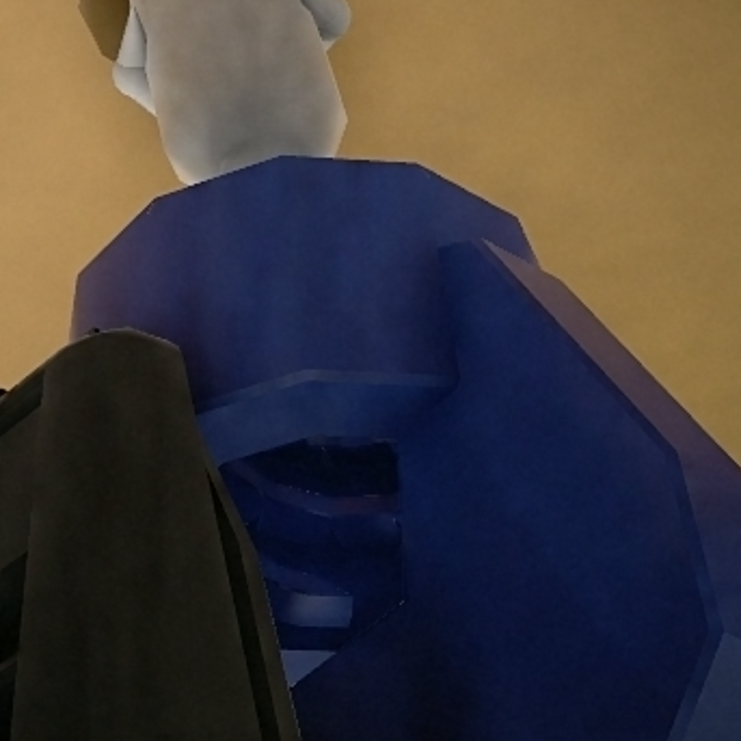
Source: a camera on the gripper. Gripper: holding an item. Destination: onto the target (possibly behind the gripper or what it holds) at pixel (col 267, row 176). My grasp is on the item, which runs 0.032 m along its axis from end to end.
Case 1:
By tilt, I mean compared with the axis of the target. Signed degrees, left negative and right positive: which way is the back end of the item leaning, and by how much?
-6.6°
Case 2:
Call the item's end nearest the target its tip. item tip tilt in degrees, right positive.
6.6
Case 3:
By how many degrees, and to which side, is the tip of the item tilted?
6.6° to the right
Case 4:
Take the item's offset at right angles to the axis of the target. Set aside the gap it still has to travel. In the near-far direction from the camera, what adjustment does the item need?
Move it farther from the camera.
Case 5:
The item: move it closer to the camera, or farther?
Farther
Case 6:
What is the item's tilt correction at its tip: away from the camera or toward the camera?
The tip needs 2.3° toward the camera.
